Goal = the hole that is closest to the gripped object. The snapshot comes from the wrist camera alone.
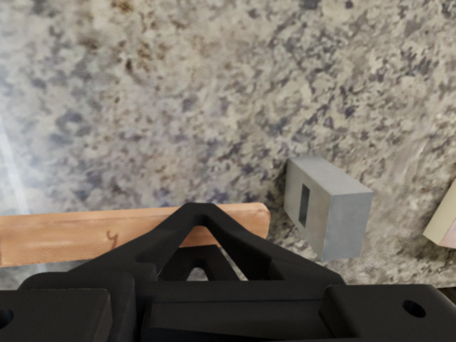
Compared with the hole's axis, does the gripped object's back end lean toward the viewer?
yes
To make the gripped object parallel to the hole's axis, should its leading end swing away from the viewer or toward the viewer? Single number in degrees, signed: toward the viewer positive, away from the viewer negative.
6.3
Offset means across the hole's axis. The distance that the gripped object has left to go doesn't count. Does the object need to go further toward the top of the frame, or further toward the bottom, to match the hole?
Further toward the top
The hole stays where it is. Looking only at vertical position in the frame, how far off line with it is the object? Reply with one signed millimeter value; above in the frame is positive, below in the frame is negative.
-7 mm
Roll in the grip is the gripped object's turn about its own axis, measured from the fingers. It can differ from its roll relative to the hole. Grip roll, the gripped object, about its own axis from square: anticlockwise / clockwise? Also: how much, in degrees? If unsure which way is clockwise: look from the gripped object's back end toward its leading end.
clockwise, 1.1°
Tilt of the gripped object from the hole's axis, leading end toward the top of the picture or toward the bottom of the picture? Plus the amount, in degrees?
down, 1.3°
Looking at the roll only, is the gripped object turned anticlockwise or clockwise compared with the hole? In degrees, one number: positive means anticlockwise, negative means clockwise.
-3.3
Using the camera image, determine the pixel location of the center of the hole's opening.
(303, 205)
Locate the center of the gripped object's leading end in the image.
(266, 222)
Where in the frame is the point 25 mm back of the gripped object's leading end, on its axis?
(219, 225)
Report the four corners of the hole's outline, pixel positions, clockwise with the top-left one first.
(302, 182), (310, 189), (305, 228), (298, 220)
